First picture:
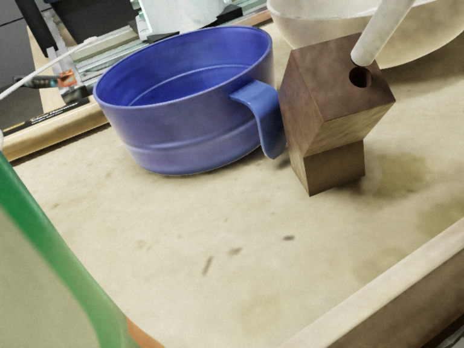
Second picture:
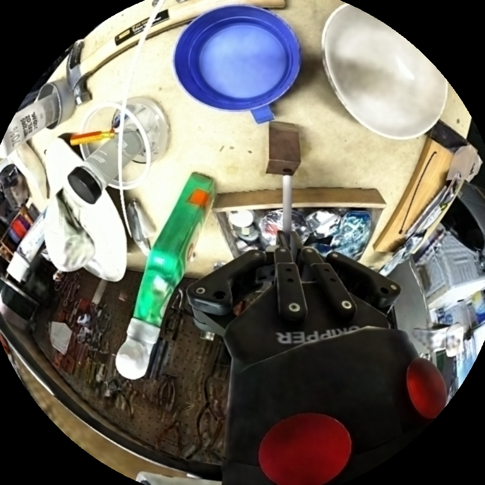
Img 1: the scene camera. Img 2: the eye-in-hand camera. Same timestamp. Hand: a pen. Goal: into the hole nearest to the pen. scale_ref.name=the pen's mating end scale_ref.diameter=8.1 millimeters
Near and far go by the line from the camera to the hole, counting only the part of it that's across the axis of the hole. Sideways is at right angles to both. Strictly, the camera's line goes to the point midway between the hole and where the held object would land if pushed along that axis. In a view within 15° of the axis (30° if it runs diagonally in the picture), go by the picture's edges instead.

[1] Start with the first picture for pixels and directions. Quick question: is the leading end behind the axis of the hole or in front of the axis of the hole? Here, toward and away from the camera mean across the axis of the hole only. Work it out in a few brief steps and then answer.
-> The first picture: leading end at x=360, y=58, hole at x=360, y=77
The second picture: leading end at x=286, y=175, hole at x=287, y=170
Let g be the gap along the axis, d the offset away from the first picture's camera, and s the offset to the right in the first picture
s ≈ -3.5 mm
In the first picture it looks 5.3 mm out along the axis: 0.61 g + 0.79 d + 0.01 s = 5.3
In the second picture it looks 5.0 mm out along the axis: 0.91 g - 0.19 d + 0.37 s = 5.0
Solving: g = 7.2 mm, d = 1.2 mm
=> Behind
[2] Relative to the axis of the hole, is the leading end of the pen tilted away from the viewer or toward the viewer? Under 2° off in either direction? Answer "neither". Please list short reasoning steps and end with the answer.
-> If it were straight, the pen would be seen about 40° from end-on
It's seen about 39° from end-on
Its rear end leans 40 - 39 = 1° toward the viewer, so its leading end points away from the viewer
=> neither
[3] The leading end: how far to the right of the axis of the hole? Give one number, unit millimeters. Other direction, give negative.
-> -3.5
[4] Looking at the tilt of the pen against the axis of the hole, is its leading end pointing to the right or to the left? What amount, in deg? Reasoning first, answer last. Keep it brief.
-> Leading end at x=360, y=58
20 mm back along its center line: x=384, y=21
If it were straight, that would be at x=383, y=19
The difference has a component of 2.4 px to the right
At about 3.3 px/mm, that's 2.4 / 3.3 = 0.7 mm
Its rear end leans asin(0.7 / 20) = 2° that way, so its leading end points to the left
=> Left, 2°
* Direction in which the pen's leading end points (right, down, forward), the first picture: [-0.06, 0.29, 0.95]
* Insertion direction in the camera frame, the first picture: [-0.04, 0.32, 0.95]
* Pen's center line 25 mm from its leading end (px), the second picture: x=287, y=200
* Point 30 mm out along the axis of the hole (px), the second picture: x=287, y=199
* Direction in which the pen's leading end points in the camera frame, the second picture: [0.03, -1.00, -0.02]
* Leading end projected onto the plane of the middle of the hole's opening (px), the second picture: x=286, y=168
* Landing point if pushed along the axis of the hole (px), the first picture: x=354, y=70
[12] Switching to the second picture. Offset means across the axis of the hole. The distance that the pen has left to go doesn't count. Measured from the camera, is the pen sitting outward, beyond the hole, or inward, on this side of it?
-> Inward
